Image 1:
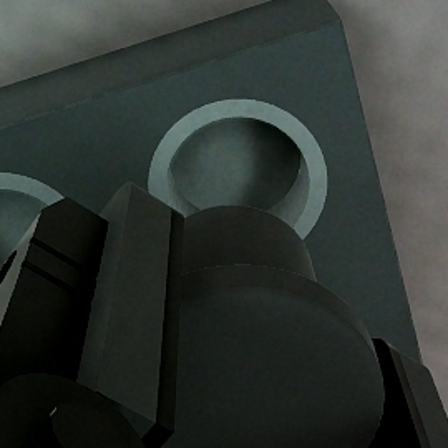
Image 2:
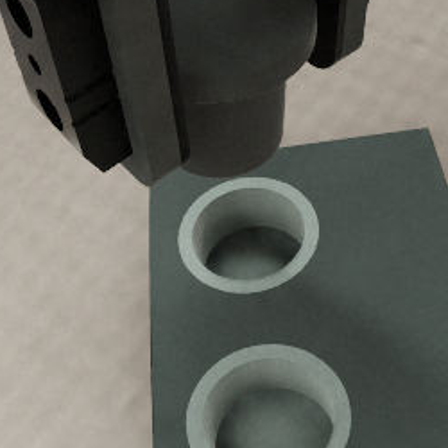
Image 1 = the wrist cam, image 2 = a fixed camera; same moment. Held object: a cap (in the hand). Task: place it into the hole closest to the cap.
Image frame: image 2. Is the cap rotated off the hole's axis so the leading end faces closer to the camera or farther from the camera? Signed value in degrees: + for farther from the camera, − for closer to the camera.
1
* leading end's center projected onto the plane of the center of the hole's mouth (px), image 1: [225, 185]
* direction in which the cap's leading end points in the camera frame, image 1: [0.00, -0.53, 0.85]
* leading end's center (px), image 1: [229, 272]
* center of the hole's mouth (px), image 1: [237, 186]
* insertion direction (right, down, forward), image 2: [0.09, 0.61, 0.79]
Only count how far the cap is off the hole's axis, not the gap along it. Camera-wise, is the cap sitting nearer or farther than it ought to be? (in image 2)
nearer
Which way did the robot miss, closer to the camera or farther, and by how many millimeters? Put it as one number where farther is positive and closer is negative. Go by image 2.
-2 mm
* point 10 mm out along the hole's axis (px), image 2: [241, 202]
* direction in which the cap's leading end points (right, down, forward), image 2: [0.00, 0.61, 0.79]
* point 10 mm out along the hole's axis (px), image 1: [239, 210]
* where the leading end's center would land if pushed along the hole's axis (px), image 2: [244, 239]
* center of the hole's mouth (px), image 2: [247, 231]
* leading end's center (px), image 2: [221, 134]
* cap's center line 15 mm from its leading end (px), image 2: [216, 69]
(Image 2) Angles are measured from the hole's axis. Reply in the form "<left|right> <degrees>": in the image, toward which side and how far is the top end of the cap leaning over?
right 5
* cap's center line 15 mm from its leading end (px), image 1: [234, 341]
